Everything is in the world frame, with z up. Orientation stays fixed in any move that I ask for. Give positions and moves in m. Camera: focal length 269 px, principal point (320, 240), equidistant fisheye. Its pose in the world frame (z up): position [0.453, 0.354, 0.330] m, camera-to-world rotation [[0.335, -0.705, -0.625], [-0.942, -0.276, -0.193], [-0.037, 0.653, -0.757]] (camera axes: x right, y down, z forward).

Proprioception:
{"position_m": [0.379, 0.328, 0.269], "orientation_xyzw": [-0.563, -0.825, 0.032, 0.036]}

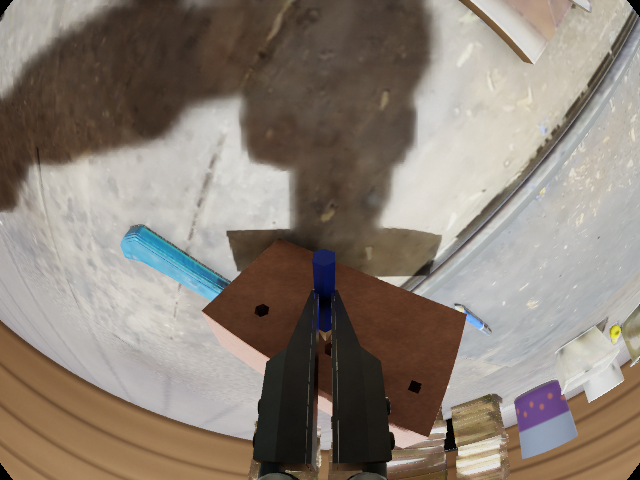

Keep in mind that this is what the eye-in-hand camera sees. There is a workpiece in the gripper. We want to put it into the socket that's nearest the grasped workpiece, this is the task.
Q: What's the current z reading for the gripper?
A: 0.269 m

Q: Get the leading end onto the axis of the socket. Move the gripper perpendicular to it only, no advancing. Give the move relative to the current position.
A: [0.001, -0.003, -0.002]
